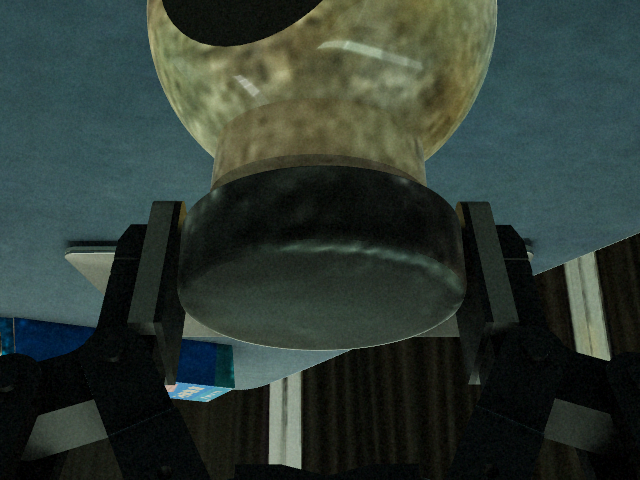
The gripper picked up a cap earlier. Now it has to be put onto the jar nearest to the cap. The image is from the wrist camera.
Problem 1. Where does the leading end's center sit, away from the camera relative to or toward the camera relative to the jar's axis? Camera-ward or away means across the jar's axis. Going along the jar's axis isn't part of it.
toward
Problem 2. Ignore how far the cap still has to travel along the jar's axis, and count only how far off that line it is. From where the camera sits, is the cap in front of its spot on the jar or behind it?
in front
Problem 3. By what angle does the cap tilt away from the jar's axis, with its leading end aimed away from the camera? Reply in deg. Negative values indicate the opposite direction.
7
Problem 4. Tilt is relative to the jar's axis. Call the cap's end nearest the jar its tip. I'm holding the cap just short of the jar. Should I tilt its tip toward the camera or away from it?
Toward the camera.
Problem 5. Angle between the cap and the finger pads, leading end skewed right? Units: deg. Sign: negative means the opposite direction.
0
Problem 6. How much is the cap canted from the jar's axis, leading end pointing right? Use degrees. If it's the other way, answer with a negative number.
-1
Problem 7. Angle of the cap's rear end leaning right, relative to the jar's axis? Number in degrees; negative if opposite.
1
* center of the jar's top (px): x=318, y=203
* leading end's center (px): x=321, y=239
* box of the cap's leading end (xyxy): [181, 164, 460, 293]
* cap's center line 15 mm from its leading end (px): x=321, y=299
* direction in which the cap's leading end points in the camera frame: [-0.01, -0.89, 0.46]
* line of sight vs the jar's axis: 67°
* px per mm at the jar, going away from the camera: 1.6
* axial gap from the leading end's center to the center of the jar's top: 12 mm
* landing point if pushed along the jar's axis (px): x=322, y=192
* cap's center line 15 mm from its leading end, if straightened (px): x=320, y=301
